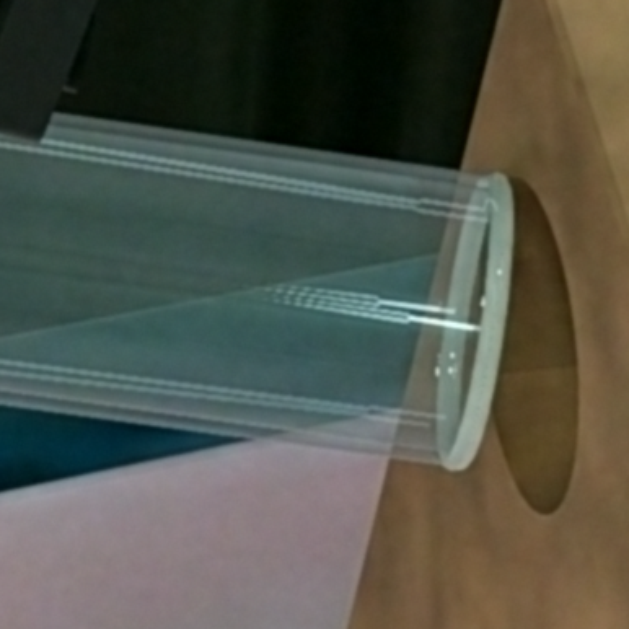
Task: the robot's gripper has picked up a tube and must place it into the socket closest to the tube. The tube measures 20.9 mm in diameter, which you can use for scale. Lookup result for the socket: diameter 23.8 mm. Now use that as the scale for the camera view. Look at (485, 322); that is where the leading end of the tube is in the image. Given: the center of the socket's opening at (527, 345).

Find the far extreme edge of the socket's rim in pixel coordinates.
(482, 349)
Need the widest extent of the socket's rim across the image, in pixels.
340
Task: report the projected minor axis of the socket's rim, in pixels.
94
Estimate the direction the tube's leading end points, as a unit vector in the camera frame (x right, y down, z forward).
[0.98, 0.14, 0.12]
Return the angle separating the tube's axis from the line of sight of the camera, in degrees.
83
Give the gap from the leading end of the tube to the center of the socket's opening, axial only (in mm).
4
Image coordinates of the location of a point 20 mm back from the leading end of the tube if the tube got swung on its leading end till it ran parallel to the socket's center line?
(205, 351)
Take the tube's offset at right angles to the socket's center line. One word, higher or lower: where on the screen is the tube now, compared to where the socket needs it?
higher
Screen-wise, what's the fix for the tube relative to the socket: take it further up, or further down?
Take it further down on the screen.
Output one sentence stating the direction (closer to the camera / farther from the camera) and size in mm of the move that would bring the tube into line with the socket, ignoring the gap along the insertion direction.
Move it 3 mm farther from the camera.
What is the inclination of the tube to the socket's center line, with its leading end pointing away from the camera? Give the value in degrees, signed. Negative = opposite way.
-8
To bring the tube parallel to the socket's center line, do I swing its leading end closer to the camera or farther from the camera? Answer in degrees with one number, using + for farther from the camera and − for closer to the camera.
8
